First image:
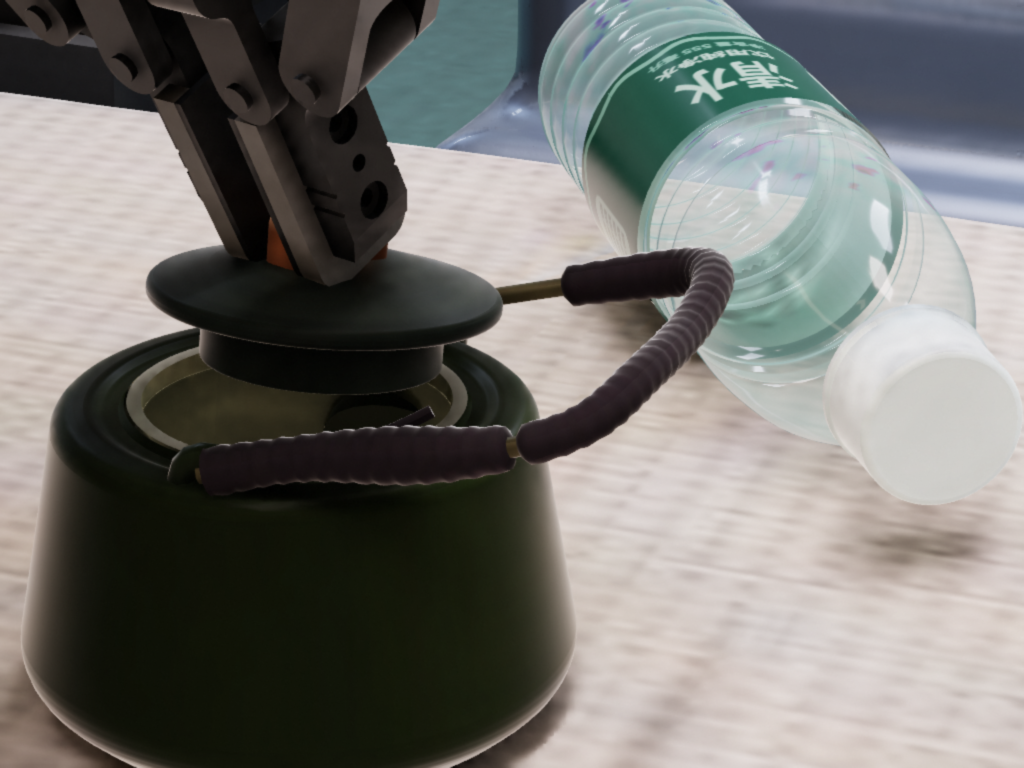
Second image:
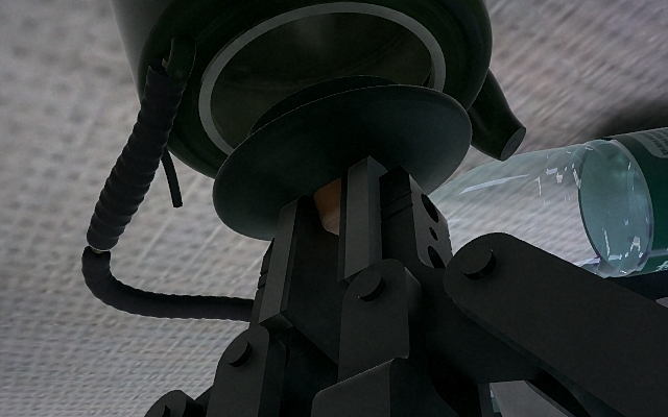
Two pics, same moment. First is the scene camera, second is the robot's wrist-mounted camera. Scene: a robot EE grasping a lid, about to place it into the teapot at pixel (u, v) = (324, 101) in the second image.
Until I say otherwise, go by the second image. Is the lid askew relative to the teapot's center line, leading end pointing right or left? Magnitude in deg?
5 degrees left
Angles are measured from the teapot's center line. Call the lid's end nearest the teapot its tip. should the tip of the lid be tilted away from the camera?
yes
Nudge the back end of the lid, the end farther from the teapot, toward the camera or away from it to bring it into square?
Toward the camera
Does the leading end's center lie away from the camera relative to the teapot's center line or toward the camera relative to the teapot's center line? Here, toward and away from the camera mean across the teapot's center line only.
away
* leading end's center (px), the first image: x=320, y=360
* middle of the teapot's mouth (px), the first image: x=297, y=395
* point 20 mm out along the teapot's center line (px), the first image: x=296, y=288
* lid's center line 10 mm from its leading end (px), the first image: x=324, y=304
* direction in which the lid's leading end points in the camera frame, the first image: [-0.08, 0.96, 0.28]
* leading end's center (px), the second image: x=330, y=132
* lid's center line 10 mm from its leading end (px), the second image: x=342, y=167
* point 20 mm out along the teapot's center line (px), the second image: x=341, y=169
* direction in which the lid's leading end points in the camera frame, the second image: [-0.28, -0.86, 0.42]
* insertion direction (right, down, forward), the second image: [-0.19, -0.84, 0.51]
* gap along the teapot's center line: 6.3 mm
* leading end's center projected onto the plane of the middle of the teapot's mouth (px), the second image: x=325, y=112
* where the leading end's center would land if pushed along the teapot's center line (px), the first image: x=321, y=393
